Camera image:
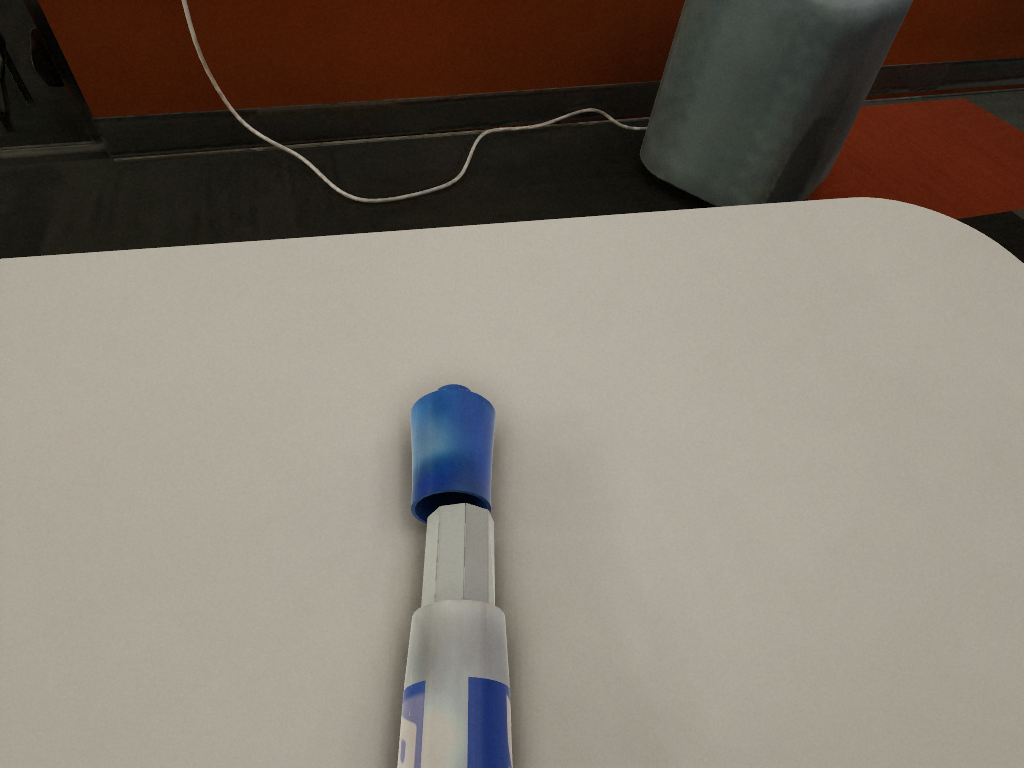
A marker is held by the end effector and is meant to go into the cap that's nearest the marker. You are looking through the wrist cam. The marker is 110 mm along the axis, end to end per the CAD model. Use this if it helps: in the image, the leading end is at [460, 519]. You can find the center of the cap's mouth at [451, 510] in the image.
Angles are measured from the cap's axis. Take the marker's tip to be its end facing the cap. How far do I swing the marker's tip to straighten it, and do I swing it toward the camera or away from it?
2°, toward the camera

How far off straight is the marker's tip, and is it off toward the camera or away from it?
2°, away from the camera

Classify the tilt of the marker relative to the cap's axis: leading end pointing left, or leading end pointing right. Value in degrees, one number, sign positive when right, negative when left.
1

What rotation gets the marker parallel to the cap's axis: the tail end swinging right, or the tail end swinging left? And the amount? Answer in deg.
right, 1°
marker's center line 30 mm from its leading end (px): [456, 687]
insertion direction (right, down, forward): [-0.05, -0.77, 0.64]
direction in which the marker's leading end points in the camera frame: [-0.04, -0.74, 0.67]
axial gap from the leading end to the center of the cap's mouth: 2.3 mm
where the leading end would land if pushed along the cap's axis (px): [461, 509]
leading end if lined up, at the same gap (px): [451, 520]
